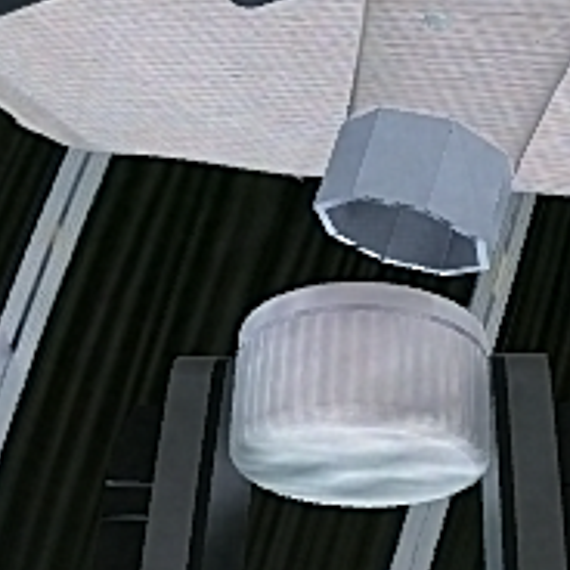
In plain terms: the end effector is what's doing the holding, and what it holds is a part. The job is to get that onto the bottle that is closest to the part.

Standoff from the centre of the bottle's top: 0.018 m
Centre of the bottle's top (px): (402, 237)
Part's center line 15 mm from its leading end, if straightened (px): (328, 457)
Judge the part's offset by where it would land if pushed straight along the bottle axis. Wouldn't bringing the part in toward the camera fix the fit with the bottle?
No
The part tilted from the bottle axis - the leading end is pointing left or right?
Left
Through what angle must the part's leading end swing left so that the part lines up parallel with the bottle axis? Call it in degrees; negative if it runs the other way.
-14
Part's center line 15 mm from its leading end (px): (360, 456)
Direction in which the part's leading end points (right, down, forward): [0.02, -0.92, 0.39]
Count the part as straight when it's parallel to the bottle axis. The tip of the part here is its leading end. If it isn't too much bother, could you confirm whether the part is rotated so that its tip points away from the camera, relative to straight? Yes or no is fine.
Yes
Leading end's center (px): (363, 344)
